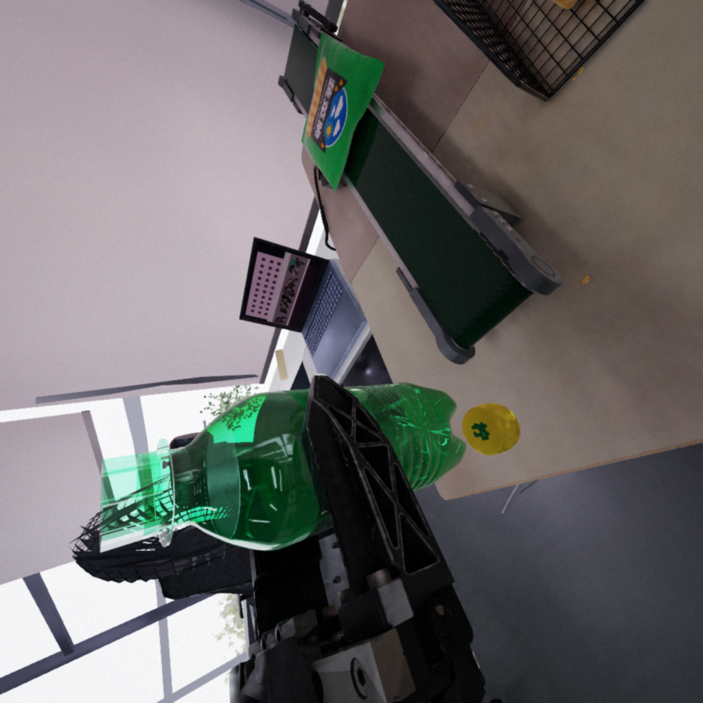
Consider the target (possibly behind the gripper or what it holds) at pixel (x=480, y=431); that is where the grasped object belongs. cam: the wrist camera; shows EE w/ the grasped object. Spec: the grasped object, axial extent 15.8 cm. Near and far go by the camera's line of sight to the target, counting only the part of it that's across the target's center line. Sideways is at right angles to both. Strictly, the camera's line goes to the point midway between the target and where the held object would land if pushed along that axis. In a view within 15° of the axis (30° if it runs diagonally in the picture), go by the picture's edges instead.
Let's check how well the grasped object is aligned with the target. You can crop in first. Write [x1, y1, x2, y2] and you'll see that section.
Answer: [370, 300, 570, 500]
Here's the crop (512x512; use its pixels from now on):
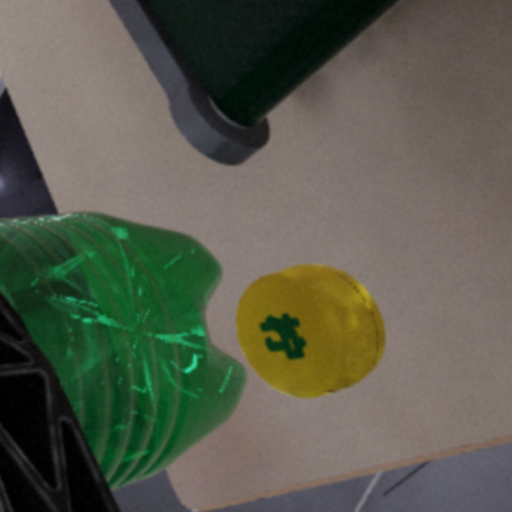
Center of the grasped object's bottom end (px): (151, 328)
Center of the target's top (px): (283, 336)
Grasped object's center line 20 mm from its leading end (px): (98, 340)
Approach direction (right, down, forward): [0.84, -0.06, 0.53]
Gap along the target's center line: 22 mm
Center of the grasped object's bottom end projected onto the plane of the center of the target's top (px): (211, 311)
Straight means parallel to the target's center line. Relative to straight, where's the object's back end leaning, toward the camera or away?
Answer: It's leaning toward the camera.
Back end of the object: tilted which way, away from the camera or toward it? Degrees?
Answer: Toward the camera, 9°
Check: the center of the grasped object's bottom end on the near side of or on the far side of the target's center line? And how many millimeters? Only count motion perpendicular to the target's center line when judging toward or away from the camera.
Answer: 18 mm to the far side
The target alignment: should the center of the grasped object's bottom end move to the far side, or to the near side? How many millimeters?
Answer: 18 mm to the near side
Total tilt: 9°
